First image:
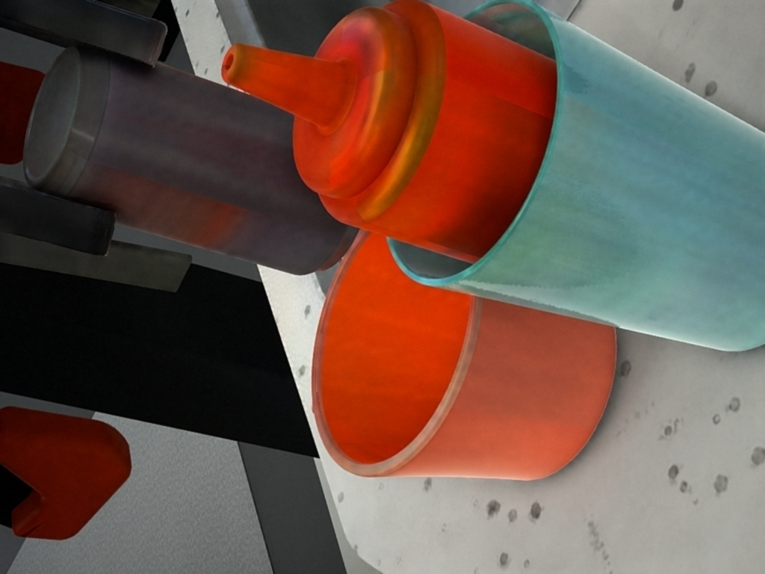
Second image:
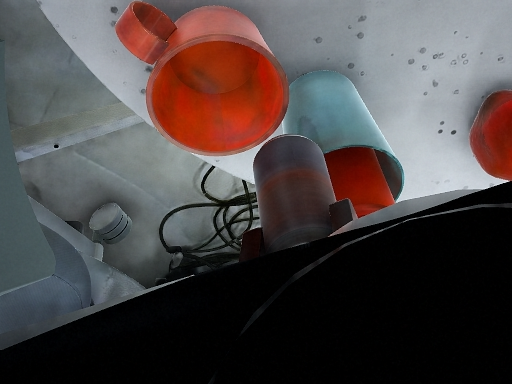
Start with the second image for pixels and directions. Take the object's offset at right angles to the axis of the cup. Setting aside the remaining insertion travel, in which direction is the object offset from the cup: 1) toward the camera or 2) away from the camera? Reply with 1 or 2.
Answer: 2
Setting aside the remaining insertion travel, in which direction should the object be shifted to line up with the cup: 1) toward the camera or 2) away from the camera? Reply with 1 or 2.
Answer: 1
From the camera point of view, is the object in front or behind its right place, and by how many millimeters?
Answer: Behind, 12 mm
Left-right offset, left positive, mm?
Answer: -23 mm
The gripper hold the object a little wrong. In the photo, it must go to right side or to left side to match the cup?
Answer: Left side
